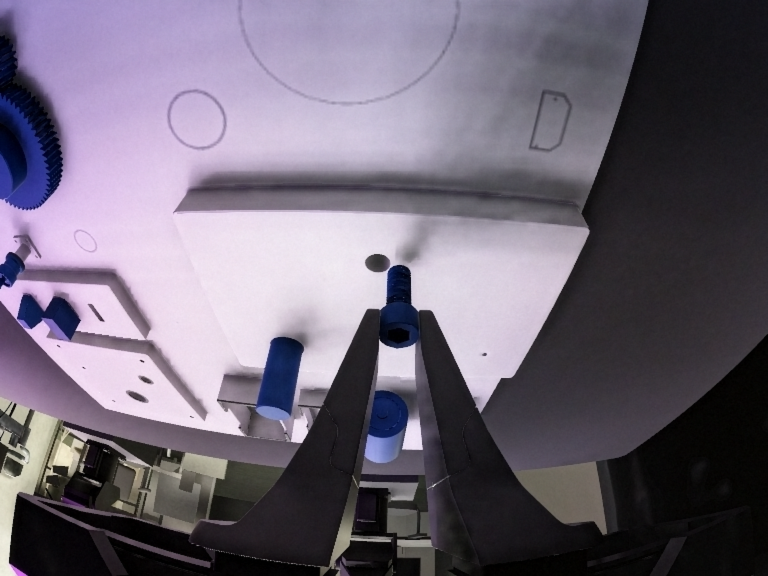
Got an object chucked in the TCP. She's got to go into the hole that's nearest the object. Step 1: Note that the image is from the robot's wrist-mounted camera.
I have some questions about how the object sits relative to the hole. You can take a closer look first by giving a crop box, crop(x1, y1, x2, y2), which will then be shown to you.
crop(330, 220, 470, 360)
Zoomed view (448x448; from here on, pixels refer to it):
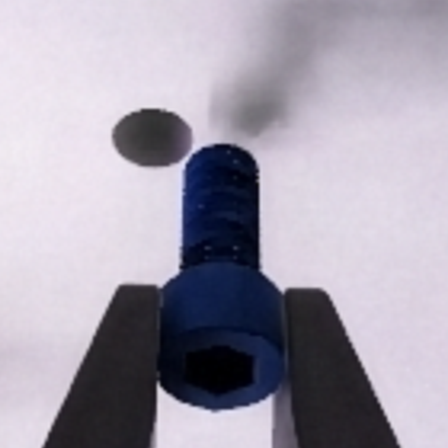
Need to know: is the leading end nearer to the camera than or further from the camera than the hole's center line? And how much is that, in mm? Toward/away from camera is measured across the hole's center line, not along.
Nearer, 0.7 mm
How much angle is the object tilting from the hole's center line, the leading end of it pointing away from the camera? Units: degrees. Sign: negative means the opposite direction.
4
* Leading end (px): (221, 168)
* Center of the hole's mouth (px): (153, 139)
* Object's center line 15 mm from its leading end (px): (220, 267)
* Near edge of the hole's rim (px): (153, 109)
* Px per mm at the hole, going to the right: 8.9
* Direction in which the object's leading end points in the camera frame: [0.03, -0.69, 0.73]
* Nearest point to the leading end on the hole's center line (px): (151, 170)
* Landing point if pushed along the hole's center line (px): (221, 137)
